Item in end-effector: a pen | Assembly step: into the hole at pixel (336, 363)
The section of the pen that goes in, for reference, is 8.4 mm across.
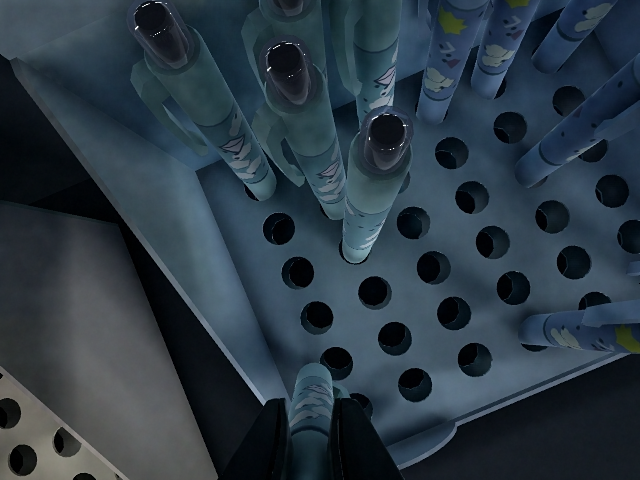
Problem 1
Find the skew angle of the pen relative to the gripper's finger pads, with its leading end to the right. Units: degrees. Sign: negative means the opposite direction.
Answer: 1
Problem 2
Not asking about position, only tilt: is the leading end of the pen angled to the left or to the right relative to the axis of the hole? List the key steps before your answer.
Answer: Leading end at (314, 373)
50 mm back along its center line: (312, 407)
If it were straight, that would be at (296, 411)
The difference has a component of 15.2 px to the right
At about 3.91 px/mm, that's 15.2 / 3.91 = 3.9 mm
Its rear end leans asin(3.9 / 50) = 4° that way, so its leading end points to the left
Answer: Left
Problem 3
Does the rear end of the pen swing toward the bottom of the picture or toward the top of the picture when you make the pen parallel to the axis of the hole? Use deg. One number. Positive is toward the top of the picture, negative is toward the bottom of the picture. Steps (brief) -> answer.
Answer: Leading end at (314, 373)
50 mm back along its center line: (312, 407)
If it were straight, that would be at (296, 411)
The difference has a component of 3.9 px toward the top of the picture
At about 3.99 px/mm, that's 3.9 / 3.99 = 1.0 mm
Its rear end leans asin(1.0 / 50) = 1° that way, so its leading end points toward the bottom of the picture
Answer: -1
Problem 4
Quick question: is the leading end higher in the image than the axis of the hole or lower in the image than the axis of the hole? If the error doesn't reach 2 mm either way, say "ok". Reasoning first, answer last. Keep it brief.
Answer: Leading end at (314, 373), hole at (336, 363)
Gap along the axis ≈ 1.1 mm
Pushed straight in, it lands at (315, 373)
Its miss has a component of 9.6 px toward the bottom of the picture
Scale that way ≈ 2.92 px/mm
Offset = 9.6 / 2.92 = 3.3 mm
Answer: Lower
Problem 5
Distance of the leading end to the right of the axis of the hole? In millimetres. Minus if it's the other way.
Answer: -7.3
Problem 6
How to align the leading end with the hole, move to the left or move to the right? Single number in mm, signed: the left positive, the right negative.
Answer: -7.3
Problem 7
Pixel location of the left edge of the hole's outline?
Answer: (319, 363)
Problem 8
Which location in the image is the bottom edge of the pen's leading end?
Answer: (314, 386)
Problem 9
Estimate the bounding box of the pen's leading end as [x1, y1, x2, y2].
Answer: [302, 361, 326, 386]
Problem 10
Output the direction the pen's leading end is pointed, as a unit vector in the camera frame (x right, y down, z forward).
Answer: [0.00, 0.07, 1.00]
